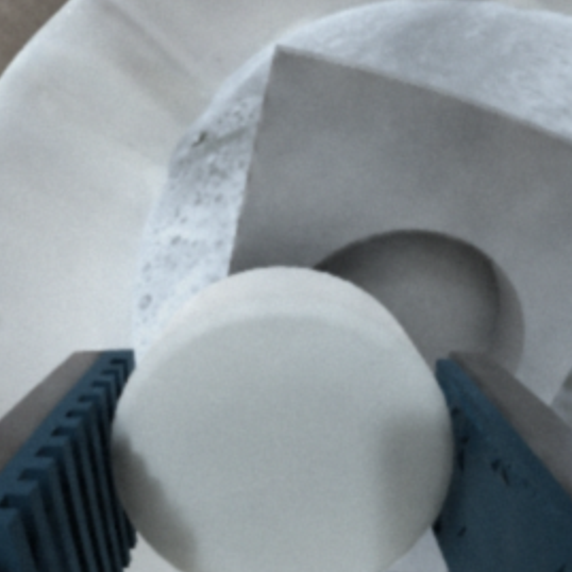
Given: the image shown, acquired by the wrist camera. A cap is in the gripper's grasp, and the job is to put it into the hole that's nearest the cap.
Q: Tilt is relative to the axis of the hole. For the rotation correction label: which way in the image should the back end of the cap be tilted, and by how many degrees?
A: Left, 3°

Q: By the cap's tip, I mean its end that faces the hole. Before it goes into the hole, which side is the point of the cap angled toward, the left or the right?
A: It's angled toward the left.

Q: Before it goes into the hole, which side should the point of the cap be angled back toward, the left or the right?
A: It should be angled back toward the right.

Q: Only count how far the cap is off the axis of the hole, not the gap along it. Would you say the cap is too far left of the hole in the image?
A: Yes

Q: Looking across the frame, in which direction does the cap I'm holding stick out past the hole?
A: To the left.

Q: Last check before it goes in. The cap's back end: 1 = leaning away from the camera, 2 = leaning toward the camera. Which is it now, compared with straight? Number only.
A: 2

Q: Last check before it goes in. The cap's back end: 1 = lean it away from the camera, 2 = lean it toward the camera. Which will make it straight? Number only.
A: 1
